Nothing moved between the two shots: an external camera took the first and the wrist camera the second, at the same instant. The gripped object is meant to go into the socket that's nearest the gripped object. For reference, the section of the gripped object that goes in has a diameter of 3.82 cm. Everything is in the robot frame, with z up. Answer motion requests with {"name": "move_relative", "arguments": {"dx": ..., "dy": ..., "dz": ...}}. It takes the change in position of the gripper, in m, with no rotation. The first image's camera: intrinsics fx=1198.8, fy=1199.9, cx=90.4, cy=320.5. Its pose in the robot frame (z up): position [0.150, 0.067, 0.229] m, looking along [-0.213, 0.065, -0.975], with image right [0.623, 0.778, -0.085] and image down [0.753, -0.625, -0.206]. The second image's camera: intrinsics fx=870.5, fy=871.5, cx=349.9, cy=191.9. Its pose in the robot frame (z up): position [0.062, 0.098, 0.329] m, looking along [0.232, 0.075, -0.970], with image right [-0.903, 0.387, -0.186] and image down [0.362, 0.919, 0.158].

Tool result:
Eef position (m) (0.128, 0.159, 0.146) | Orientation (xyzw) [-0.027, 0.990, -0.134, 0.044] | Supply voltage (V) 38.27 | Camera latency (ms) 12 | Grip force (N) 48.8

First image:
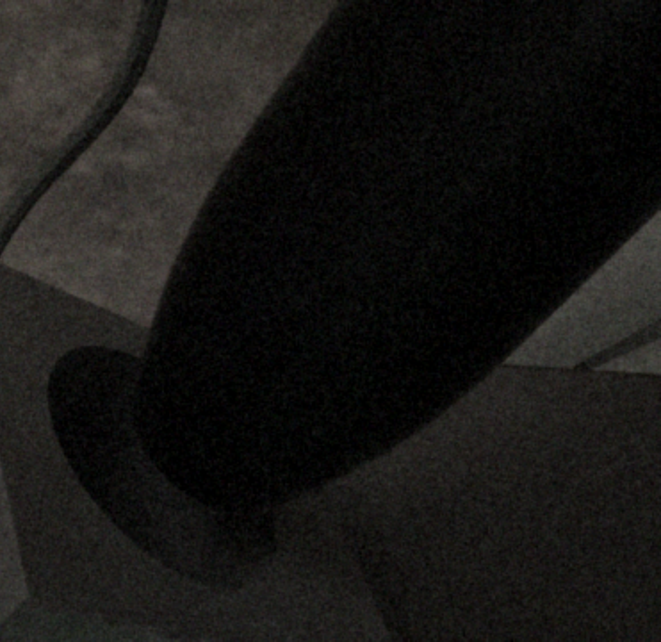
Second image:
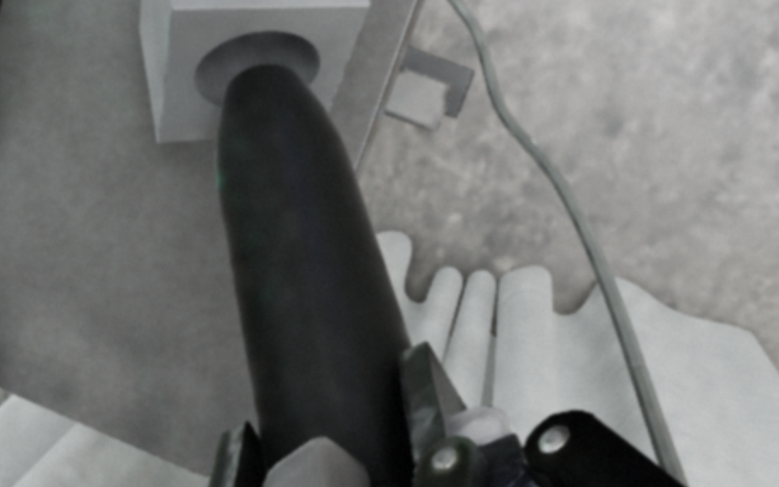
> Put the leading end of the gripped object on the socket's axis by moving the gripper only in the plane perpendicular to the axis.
{"name": "move_relative", "arguments": {"dx": -0.002, "dy": -0.003, "dz": 0.005}}
